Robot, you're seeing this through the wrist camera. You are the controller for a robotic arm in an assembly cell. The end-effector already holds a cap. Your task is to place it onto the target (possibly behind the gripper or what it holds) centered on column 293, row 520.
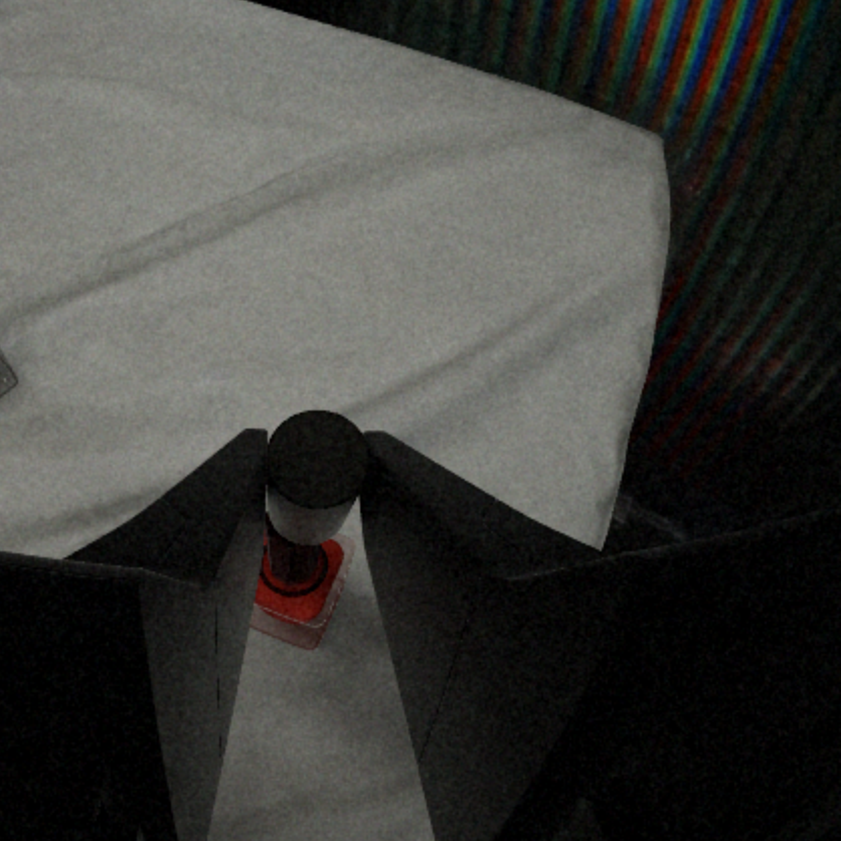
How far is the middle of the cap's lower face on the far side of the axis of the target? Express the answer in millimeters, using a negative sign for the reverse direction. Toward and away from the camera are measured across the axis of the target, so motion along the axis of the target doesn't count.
1.9

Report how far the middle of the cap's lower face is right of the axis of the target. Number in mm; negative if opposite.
3.0

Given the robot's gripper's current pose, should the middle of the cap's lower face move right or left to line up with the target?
left

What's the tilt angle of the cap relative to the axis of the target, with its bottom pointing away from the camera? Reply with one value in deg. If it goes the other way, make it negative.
10

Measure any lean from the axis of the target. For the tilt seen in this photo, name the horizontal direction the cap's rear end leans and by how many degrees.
Right, 2°

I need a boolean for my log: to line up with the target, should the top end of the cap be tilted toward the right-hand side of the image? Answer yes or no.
no
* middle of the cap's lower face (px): [307, 506]
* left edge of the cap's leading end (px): [267, 505]
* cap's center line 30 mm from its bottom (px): [316, 465]
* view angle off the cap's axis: 13°
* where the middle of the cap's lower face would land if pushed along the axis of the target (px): [307, 512]
